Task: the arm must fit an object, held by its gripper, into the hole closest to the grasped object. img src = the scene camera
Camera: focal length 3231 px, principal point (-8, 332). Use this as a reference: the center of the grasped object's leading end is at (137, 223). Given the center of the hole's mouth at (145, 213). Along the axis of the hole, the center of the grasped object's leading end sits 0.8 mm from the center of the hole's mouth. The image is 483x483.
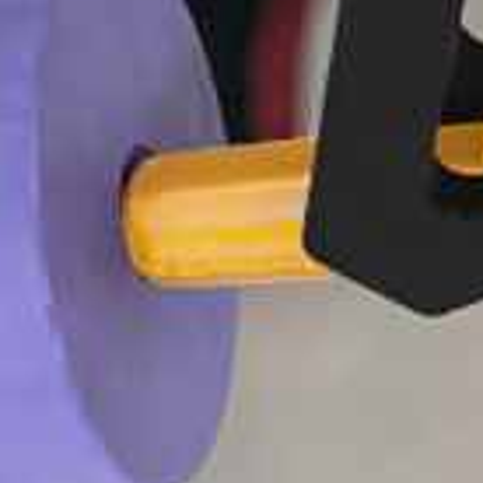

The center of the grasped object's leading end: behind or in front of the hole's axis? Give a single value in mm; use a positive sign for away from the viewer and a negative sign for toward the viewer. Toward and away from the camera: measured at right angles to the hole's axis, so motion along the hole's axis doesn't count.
-4.6
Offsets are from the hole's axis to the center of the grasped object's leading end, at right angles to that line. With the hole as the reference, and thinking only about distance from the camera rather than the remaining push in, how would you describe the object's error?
Closer to the camera than the target
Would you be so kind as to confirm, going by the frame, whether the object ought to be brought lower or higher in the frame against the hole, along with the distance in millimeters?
Higher, 0.8 mm
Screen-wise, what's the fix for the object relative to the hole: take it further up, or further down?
Take it further up on the screen.
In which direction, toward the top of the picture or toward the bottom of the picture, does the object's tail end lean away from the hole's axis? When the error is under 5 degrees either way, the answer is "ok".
ok
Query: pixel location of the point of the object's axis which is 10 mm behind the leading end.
(237, 214)
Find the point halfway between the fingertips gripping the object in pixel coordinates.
(377, 225)
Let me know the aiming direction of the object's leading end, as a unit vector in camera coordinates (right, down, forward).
[-0.92, 0.07, 0.38]
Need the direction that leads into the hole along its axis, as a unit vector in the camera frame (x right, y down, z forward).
[-0.92, 0.08, 0.39]
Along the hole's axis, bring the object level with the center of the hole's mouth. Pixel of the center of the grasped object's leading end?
(130, 224)
